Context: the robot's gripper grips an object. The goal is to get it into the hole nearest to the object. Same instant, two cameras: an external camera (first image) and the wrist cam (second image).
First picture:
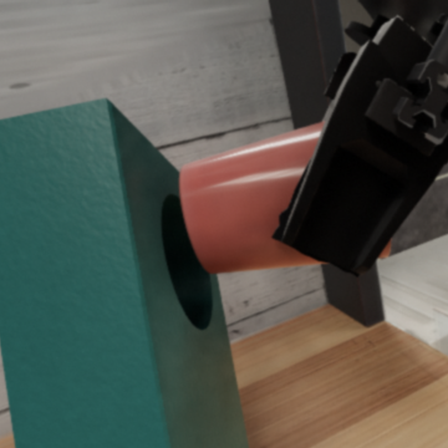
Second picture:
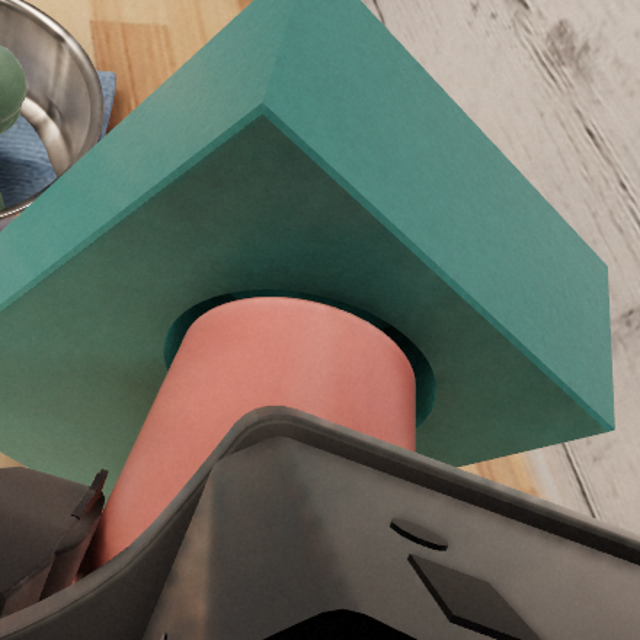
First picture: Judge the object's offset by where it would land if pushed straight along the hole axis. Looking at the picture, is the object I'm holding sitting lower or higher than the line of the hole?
higher
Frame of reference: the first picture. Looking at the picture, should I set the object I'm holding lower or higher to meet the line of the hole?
lower
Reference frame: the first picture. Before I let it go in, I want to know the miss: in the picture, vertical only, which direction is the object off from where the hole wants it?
Up
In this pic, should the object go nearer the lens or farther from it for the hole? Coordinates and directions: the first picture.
Farther
